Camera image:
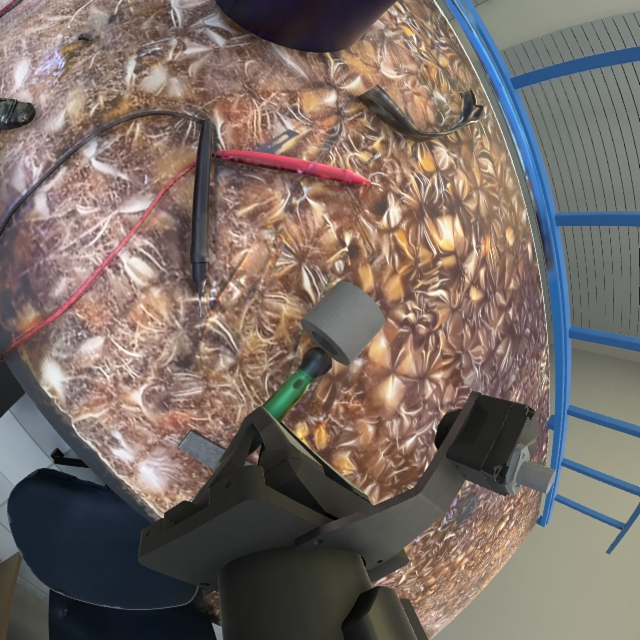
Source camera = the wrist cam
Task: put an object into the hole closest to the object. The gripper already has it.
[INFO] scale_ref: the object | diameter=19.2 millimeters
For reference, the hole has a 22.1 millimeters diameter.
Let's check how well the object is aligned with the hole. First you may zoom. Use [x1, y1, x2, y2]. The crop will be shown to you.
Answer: [260, 320, 370, 430]
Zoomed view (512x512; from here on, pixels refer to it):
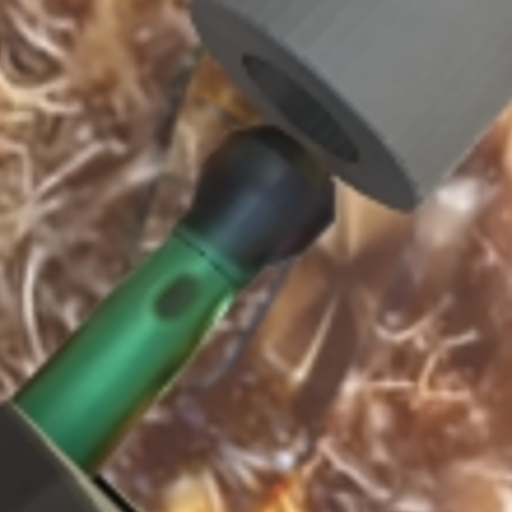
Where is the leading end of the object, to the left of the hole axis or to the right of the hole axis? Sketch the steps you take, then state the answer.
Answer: Leading end at [298, 155], hole at [300, 109]
Gap along the axis ≈ 5.6 mm
Pushed straight in, it lands at [325, 126]
Its miss has a component of 30.5 px right
Scale that way ≈ 7.19 px/mm
Offset = 30.5 / 7.19 = 4.2 mm
Final answer: Right
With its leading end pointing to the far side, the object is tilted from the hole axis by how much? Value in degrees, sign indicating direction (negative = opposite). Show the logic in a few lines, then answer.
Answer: If it were straight, the object would be seen about 79° from end-on
It's seen about 78° from end-on
Its rear end leans 79 - 78 = 1° to the near side, so its leading end points to the far side
Final answer: 1
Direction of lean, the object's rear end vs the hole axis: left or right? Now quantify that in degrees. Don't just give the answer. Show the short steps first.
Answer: Leading end at [298, 155]
30 mm back along its center line: [154, 320]
If it were straight, that would be at [149, 316]
The difference has a component of 6.3 px right
At about 7.48 px/mm, that's 6.3 / 7.48 = 0.8 mm
Its rear end leans asin(0.8 / 30) = 2° that way, so its leading end points left
Final answer: Right, 2°
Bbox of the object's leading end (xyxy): [255, 116, 343, 194]
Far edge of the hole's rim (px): [289, 121]
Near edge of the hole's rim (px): [311, 95]
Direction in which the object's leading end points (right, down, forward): [0.64, -0.71, 0.28]
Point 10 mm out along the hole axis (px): [252, 160]
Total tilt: 2°
